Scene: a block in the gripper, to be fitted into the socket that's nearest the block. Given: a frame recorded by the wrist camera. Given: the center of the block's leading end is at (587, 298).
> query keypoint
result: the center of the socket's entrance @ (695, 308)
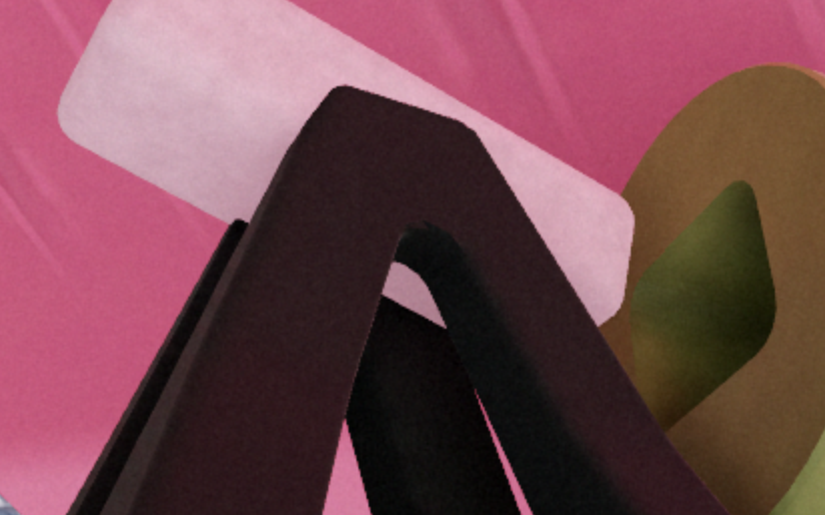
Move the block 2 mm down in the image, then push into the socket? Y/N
No. That move goes the wrong way. Swing the block's rear end 12 degrees down in the image and 3 degrees toward the camera, pivoting on its leading end. Twist it 4 degrees counterclockwise, as seen from its rear end. Move the block 2 mm up in the image. Then guide it straight in.
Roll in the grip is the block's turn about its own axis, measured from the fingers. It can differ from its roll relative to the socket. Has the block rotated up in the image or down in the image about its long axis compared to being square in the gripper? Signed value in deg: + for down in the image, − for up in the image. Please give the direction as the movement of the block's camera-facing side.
2
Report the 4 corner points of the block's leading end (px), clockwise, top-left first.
(549, 283), (647, 204), (631, 315), (529, 390)
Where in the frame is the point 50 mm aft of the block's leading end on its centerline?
(99, 26)
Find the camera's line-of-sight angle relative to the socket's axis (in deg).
59 degrees
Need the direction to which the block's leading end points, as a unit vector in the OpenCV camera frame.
[0.84, 0.47, 0.25]
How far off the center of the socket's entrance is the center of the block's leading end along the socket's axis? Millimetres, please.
10 mm
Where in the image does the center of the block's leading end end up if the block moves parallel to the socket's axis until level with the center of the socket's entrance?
(681, 325)
